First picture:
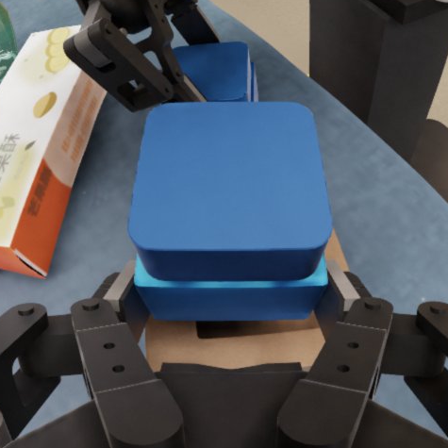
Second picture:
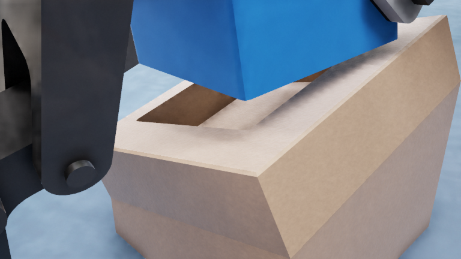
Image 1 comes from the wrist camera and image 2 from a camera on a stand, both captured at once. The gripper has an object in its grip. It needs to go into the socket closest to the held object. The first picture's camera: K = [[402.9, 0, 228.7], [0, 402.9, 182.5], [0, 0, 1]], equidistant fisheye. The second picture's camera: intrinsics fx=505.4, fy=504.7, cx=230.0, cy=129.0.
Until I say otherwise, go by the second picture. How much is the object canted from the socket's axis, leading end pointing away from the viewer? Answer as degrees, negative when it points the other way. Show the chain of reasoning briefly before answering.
Leading end at (261, 51)
10 mm back along its center line: (258, 21)
If it were straight, that would be at (251, 23)
The difference has a component of 0.3 px toward the viewer
At about 0.6 px/mm, that's 0.3 / 0.6 = 0.5 mm
Its rear end leans asin(0.5 / 10) = 3° that way, so its leading end points away from the viewer
Final answer: 3

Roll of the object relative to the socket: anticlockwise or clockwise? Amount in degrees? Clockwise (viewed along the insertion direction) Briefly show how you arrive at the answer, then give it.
Across its leading end, its midline runs from (182, 79) to (327, 27)
Matched to the socket, that would run from (190, 81) to (318, 26)
So it's rolled about 8° clockwise
Final answer: Clockwise, 8 degrees

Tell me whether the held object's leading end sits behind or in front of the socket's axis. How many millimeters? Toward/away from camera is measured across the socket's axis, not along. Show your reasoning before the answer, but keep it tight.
The second picture: leading end at (261, 51), socket at (247, 81)
The first picture: leading end at (231, 250), socket at (261, 268)
Let g be the gap along the axis, d the offset away from the second picture's camera, and s the offset to the right in the second picture
s ≈ 8.6 mm
In the second picture it looks 7.7 mm out along the axis: 0.96 g + 0.29 d - 0.01 s = 7.7
In the first picture it looks -14.9 mm across the axis (right is positive): 0.98 d - 0.21 s = -14.9
Solving: g = 12.1 mm, d = -13.4 mm
Final answer: In front, 13.4 mm
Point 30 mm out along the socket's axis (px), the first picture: (276, 228)
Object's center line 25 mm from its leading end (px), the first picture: (230, 221)
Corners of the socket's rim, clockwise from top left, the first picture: (184, 215), (308, 213), (345, 324), (197, 339)
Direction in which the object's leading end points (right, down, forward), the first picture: [0.01, 0.59, 0.81]
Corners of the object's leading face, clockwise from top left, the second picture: (136, 62), (271, 19), (399, 38), (245, 102)
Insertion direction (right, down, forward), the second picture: [0.35, 0.86, 0.36]
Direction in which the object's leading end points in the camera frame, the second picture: [0.14, 0.90, 0.42]
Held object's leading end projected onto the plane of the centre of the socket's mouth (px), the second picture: (273, 83)
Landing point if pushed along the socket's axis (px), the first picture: (227, 266)

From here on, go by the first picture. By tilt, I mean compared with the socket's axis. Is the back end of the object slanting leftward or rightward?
It slants leftward.

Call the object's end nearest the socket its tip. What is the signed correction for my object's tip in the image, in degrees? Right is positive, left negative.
-6°
